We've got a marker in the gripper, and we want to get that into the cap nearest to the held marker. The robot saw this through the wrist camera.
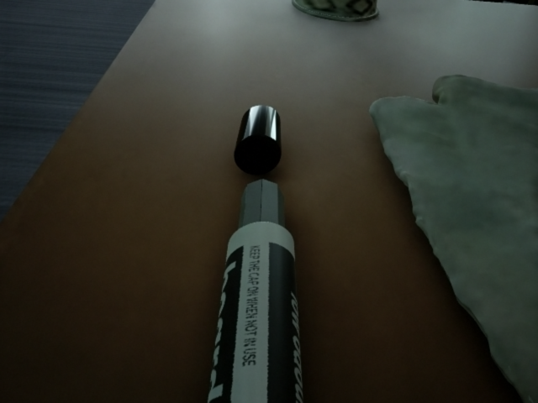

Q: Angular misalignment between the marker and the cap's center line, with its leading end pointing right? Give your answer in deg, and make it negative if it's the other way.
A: -1
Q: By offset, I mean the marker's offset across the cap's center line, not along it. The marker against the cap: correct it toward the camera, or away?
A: toward the camera
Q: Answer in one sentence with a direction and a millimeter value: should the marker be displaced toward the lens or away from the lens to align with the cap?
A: It should be displaced 2 mm toward the lens.
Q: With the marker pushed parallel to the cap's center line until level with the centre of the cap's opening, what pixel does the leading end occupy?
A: [265, 160]
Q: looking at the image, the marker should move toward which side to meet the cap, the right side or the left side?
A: the left side
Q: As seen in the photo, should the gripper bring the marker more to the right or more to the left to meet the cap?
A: It should bring it more to the left.
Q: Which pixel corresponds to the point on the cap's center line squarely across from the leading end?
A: [253, 191]
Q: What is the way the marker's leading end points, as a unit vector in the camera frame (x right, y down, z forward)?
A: [0.01, -0.57, 0.82]
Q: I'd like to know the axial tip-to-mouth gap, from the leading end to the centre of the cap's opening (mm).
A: 21
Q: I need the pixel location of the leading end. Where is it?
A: [262, 196]
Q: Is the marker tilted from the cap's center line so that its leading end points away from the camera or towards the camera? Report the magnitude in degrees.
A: 5 degrees away
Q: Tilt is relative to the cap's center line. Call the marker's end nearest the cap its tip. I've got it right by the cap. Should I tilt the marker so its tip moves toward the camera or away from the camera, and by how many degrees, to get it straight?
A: Tip toward the camera, 5°
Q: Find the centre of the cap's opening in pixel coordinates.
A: [257, 155]
